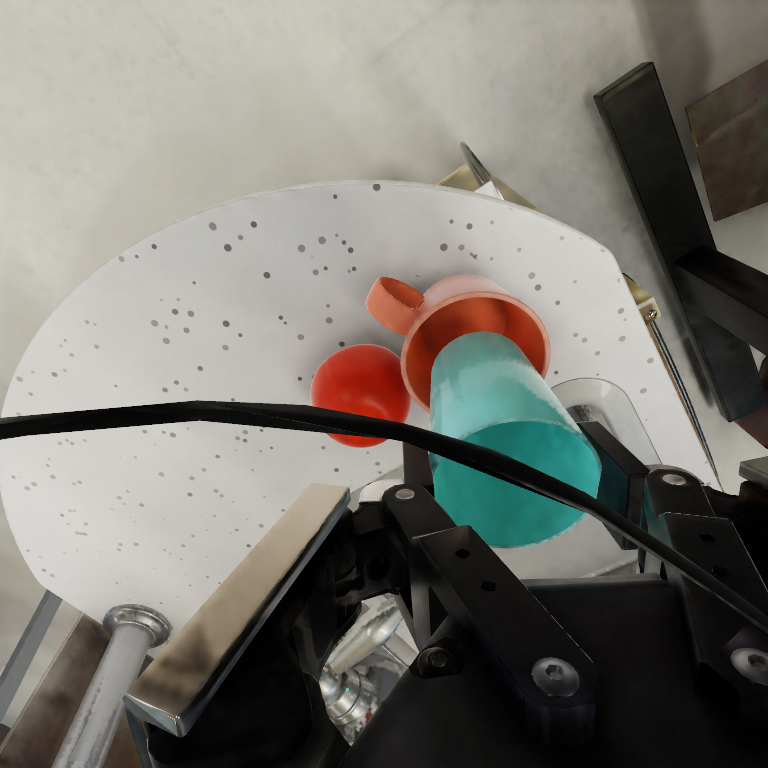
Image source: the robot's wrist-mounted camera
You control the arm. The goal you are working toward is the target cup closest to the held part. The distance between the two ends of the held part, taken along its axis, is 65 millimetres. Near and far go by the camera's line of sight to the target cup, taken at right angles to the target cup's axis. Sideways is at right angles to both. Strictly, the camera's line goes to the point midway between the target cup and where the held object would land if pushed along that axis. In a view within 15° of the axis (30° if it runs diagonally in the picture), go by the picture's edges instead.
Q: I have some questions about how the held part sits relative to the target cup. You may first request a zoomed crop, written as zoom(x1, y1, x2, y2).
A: zoom(350, 280, 700, 630)
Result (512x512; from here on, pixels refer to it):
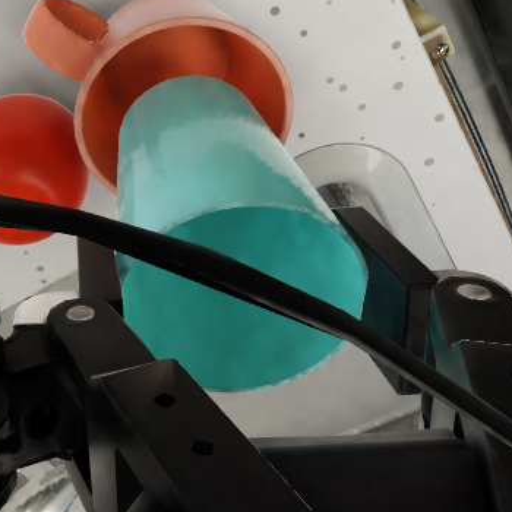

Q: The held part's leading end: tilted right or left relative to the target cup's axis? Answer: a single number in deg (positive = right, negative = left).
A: 1

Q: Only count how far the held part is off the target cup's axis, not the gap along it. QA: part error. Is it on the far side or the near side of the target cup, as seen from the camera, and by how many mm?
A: Far side, 3.6 mm

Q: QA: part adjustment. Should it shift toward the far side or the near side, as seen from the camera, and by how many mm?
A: Near side, 3.6 mm

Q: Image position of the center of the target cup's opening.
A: (183, 121)

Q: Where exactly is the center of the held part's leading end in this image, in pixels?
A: (188, 136)

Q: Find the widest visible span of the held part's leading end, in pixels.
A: 141

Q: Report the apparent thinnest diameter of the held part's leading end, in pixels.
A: 118

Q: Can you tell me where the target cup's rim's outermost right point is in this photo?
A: (284, 89)

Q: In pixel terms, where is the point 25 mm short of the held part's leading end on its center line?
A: (203, 189)

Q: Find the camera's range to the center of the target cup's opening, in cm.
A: 20.3 cm

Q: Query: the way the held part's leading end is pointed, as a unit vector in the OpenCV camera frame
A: [0.01, -0.52, 0.86]

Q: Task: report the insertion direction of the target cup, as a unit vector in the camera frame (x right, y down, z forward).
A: [0.00, -0.51, 0.86]

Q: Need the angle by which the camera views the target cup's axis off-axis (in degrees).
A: 30

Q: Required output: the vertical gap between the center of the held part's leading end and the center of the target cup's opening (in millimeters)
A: 2.0

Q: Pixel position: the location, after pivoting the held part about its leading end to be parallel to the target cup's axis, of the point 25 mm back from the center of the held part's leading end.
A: (204, 187)

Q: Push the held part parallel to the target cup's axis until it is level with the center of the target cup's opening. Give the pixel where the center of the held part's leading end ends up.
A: (186, 132)
